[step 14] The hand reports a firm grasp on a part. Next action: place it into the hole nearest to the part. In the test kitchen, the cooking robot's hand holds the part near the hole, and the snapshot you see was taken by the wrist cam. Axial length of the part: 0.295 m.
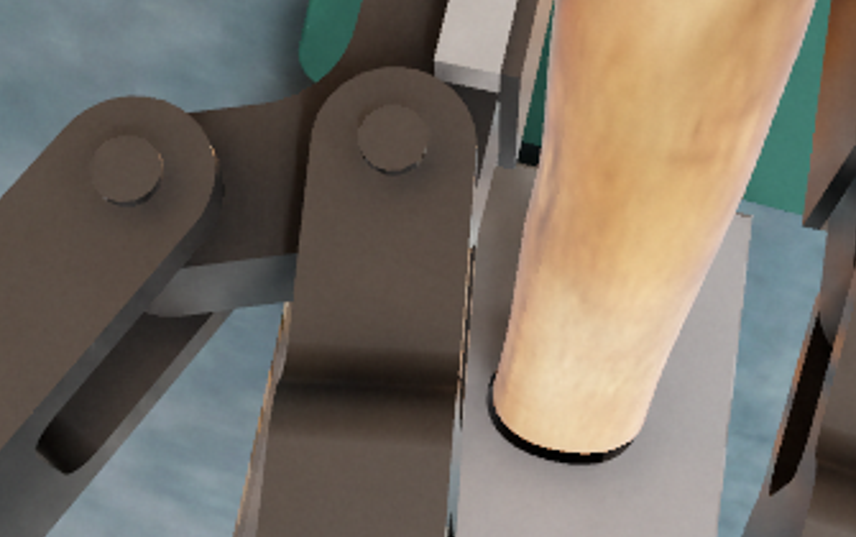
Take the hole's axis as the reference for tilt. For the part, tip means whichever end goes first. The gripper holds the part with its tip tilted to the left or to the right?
The tip is tilted to the right.
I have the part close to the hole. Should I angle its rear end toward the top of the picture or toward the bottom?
Bottom
